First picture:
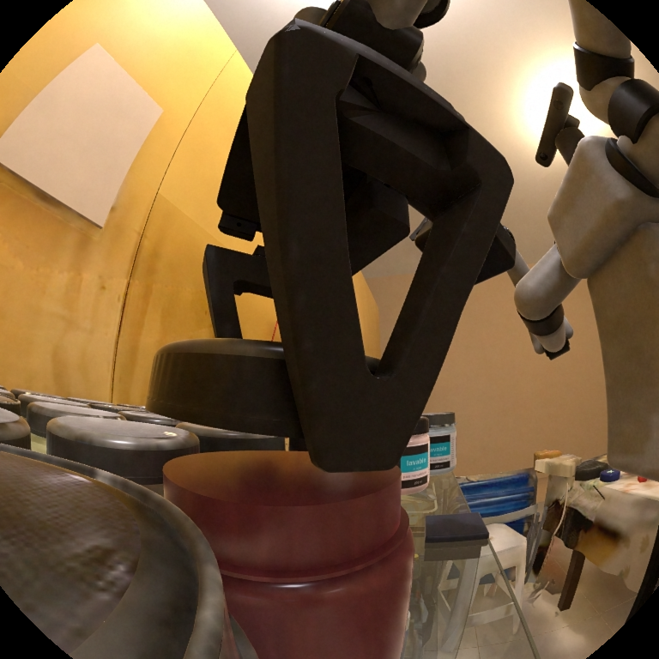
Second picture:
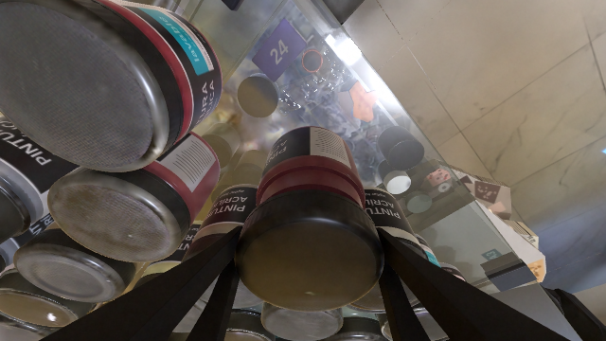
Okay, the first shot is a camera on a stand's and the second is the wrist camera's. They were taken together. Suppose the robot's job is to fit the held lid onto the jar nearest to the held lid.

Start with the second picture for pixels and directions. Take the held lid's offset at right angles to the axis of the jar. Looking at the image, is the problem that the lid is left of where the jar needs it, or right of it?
It's left of it.

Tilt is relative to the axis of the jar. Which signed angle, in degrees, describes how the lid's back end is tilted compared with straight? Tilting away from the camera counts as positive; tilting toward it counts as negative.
-4°

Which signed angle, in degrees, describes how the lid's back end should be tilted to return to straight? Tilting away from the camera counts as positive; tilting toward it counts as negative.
+4°
